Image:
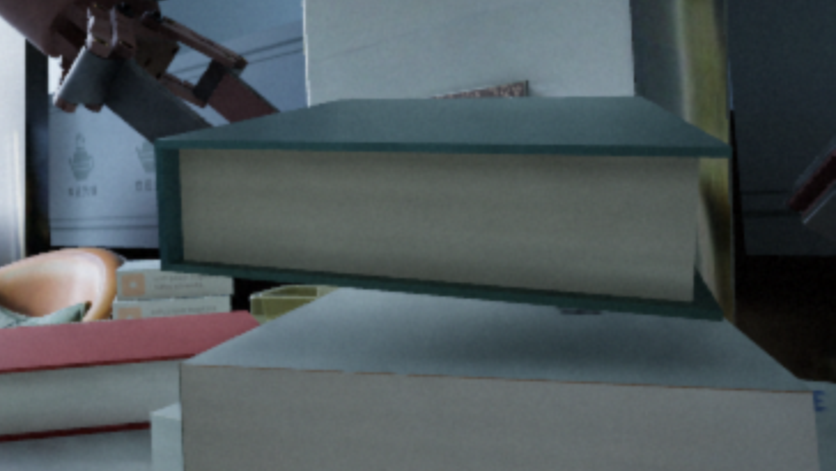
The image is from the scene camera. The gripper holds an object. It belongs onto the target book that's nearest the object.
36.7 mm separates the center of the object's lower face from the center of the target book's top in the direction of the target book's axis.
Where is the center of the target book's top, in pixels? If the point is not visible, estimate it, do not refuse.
(488, 306)

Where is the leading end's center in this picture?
(452, 214)

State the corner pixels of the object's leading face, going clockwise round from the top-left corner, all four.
(160, 270), (342, 171), (637, 179), (722, 321)

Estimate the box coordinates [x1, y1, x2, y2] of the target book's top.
[176, 272, 815, 391]

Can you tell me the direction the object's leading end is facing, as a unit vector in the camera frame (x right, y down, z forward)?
[0.03, 0.99, 0.14]

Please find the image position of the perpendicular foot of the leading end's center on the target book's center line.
(482, 213)

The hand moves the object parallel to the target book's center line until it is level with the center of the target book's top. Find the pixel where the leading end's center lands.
(458, 305)

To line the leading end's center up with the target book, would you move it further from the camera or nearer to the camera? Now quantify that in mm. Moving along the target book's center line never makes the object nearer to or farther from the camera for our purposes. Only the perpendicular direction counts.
Can't tell exactly from this view: somewhere between 16.0 mm nearer and 9.0 mm further. A closer look or another angle would help.

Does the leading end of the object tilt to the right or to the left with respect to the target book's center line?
left

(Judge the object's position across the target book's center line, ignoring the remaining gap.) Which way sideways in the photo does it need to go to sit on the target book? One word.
right

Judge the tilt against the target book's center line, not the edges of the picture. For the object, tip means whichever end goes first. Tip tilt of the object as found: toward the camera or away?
As found, the tip is tilted 10° away from the camera.

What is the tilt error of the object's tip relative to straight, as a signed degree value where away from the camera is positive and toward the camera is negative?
+10°
